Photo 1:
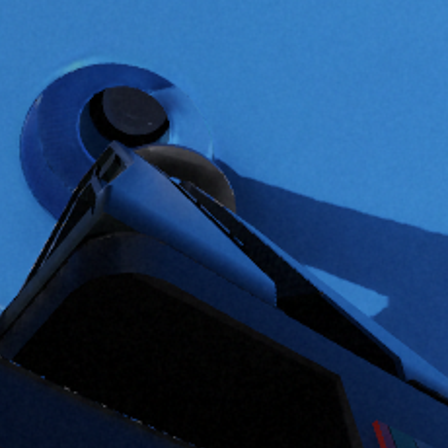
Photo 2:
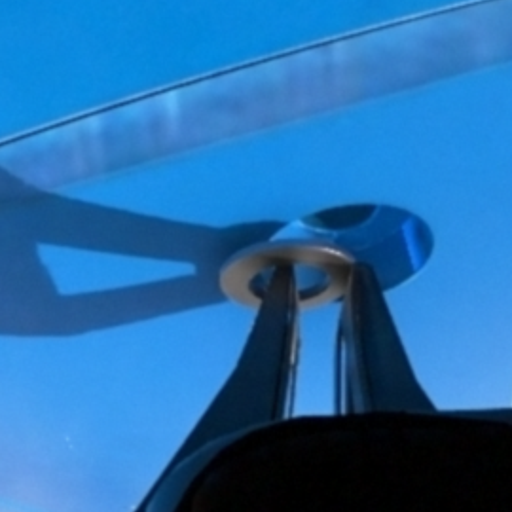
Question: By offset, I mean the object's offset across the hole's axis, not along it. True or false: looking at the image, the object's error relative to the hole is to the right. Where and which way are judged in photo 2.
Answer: False

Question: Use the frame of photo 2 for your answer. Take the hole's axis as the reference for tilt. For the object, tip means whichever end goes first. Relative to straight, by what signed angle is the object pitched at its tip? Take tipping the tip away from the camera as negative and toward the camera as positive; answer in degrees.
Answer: +3°

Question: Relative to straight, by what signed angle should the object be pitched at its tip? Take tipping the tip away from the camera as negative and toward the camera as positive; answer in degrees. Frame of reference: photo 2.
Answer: -3°

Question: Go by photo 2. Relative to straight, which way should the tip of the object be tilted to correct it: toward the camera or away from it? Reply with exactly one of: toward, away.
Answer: away

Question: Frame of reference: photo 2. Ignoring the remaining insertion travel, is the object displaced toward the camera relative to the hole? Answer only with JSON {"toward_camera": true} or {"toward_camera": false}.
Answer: {"toward_camera": true}
